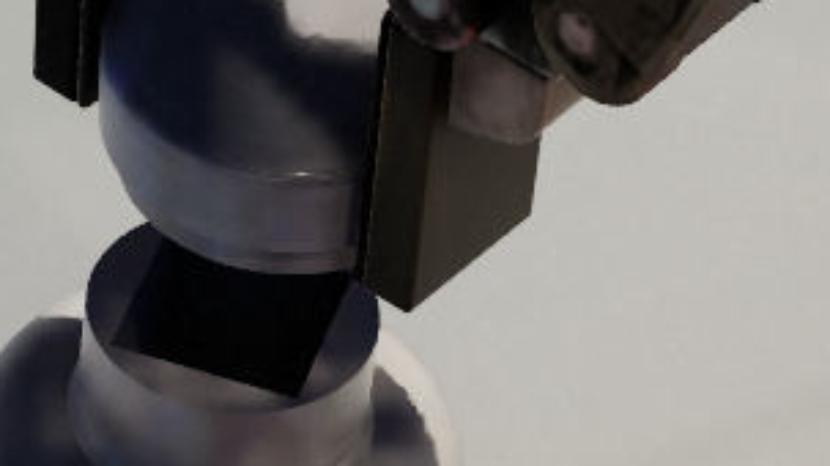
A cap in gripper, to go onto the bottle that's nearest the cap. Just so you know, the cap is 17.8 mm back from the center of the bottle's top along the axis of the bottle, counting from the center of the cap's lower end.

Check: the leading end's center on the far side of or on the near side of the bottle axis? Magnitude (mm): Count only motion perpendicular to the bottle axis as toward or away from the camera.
far side, 6 mm
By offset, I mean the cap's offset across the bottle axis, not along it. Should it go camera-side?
Yes.
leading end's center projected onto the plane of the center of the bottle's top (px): (269, 272)
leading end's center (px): (285, 151)
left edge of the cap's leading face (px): (115, 134)
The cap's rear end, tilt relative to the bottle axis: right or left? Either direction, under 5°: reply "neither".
neither
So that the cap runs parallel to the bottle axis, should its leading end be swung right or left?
left
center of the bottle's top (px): (233, 308)
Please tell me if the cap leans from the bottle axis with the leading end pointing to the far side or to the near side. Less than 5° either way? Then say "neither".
neither
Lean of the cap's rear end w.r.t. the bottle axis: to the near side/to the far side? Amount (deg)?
near side, 2°
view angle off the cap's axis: 46°
